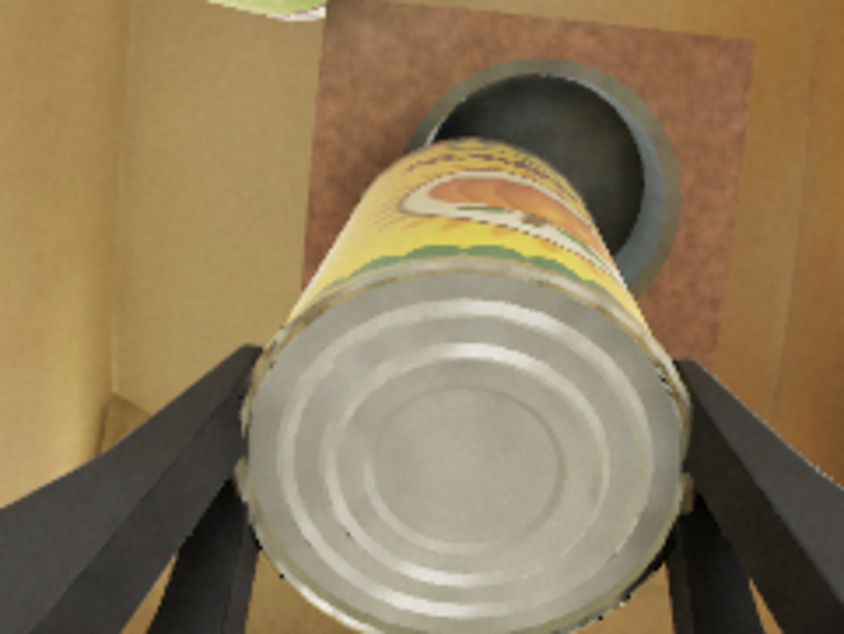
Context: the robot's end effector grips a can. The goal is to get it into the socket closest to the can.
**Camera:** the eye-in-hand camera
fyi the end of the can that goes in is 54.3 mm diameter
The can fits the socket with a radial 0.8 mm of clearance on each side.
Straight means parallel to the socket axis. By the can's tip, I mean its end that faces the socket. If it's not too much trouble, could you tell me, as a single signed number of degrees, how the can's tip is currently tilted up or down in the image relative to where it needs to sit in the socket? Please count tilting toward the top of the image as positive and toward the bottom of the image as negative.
+4°

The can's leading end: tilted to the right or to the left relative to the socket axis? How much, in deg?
1° left

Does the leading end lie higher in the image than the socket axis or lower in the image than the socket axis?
lower

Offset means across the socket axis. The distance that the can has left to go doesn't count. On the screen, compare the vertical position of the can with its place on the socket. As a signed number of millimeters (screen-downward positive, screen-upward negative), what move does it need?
-12 mm

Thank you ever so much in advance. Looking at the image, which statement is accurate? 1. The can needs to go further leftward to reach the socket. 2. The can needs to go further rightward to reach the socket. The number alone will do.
2

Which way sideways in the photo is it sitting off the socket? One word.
left

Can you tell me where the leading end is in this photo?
(471, 264)

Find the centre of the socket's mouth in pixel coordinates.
(539, 202)

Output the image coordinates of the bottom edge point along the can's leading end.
(472, 381)

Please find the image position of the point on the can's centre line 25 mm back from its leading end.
(470, 303)

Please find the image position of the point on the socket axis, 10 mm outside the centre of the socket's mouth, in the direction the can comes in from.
(542, 209)
